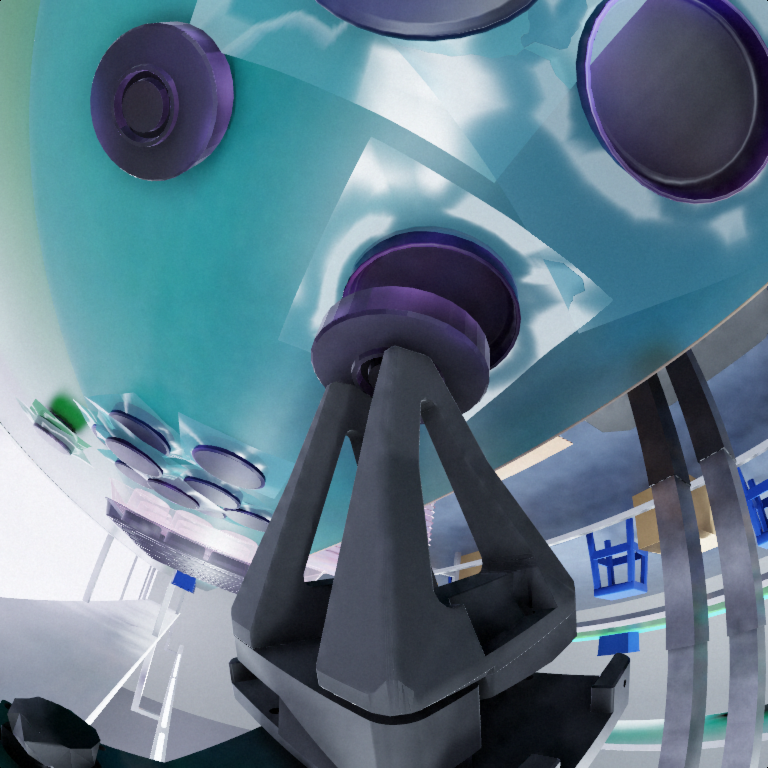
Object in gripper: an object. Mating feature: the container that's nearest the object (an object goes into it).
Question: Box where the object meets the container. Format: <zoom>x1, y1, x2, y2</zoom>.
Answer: <zoom>280, 100, 630, 450</zoom>
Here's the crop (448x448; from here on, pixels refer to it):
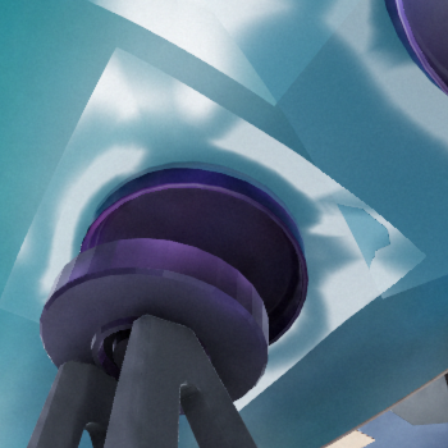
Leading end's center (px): [158, 319]
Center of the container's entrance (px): [191, 286]
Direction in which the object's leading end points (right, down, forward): [0.18, -0.80, 0.57]
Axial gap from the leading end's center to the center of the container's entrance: 11.7 mm
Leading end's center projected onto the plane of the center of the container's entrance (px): [164, 289]
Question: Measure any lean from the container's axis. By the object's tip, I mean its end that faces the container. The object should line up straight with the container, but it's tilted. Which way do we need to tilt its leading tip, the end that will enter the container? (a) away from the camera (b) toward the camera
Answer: a
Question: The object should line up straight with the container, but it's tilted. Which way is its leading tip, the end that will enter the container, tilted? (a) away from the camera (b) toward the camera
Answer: b
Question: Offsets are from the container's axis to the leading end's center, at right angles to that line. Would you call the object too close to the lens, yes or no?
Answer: No
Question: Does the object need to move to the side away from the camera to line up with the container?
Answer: No
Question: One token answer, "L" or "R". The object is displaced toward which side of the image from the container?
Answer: L
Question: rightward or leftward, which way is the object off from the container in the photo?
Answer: leftward
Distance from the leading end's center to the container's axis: 7.4 mm
